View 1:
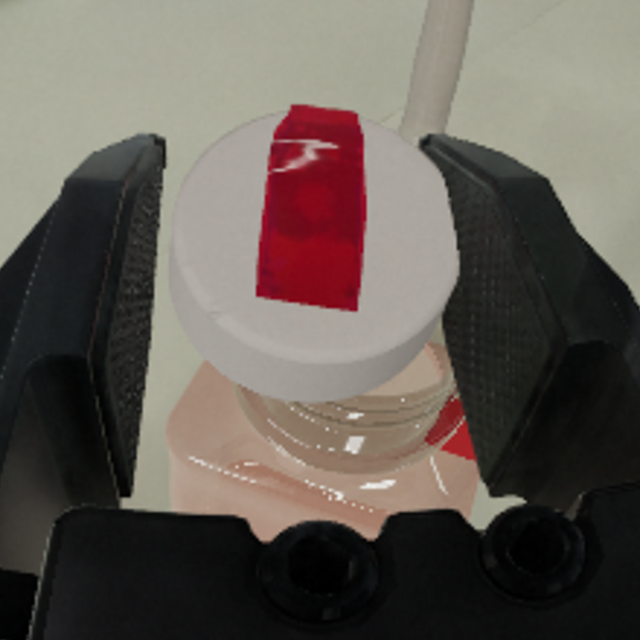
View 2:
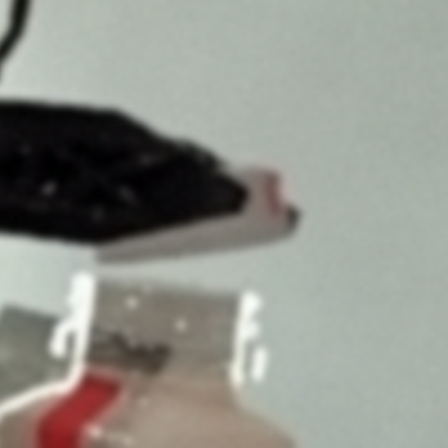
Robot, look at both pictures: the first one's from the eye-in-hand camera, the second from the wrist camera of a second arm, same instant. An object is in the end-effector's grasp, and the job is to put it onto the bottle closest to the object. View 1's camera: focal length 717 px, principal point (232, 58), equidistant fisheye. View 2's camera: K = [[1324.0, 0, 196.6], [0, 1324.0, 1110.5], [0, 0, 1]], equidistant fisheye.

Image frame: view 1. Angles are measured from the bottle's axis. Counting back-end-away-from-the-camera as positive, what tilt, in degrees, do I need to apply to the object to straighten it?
17.1 degrees
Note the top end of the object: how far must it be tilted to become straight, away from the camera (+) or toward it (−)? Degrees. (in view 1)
17.1°
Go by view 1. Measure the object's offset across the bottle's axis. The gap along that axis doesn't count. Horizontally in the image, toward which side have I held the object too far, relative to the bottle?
The left.
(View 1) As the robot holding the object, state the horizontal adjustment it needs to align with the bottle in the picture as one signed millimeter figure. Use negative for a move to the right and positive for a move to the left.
-10.3 mm
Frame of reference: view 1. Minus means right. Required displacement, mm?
-10.3 mm
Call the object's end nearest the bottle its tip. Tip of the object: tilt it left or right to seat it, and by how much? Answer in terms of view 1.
Right by 3.0°
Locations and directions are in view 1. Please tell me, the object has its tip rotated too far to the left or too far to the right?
Too far to the left.
